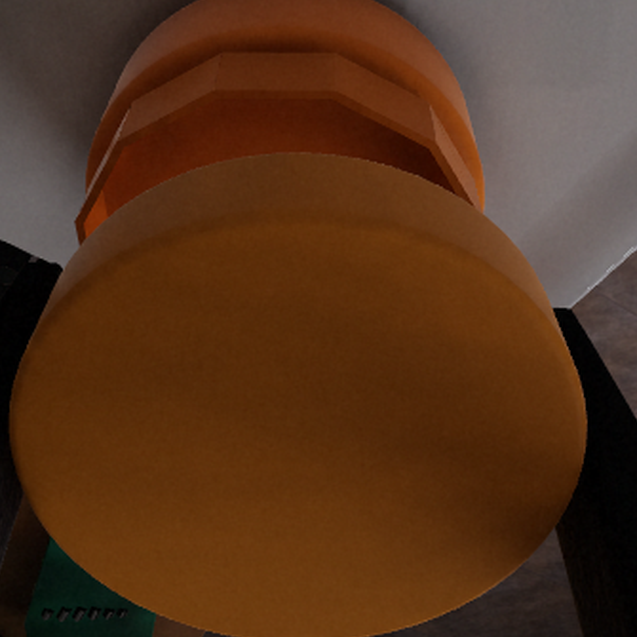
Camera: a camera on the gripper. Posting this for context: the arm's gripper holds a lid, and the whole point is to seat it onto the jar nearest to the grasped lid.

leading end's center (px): (299, 378)
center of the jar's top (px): (280, 266)
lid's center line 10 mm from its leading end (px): (298, 428)
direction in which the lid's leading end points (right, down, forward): [0.01, -0.46, 0.89]
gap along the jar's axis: 21.4 mm
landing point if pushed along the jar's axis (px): (304, 280)
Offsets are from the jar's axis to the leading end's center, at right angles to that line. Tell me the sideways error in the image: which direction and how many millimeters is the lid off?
Right, 4.2 mm
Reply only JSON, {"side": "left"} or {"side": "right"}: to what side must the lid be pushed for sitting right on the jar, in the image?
{"side": "left"}
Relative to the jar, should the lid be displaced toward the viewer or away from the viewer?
Toward the viewer
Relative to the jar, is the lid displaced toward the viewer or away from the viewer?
Away from the viewer
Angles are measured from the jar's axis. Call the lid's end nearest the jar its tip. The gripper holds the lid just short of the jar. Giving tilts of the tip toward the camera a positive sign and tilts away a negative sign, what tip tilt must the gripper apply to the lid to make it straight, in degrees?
+6°
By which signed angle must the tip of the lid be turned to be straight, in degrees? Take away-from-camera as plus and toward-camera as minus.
-6°
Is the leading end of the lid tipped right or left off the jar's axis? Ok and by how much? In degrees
1 deg left
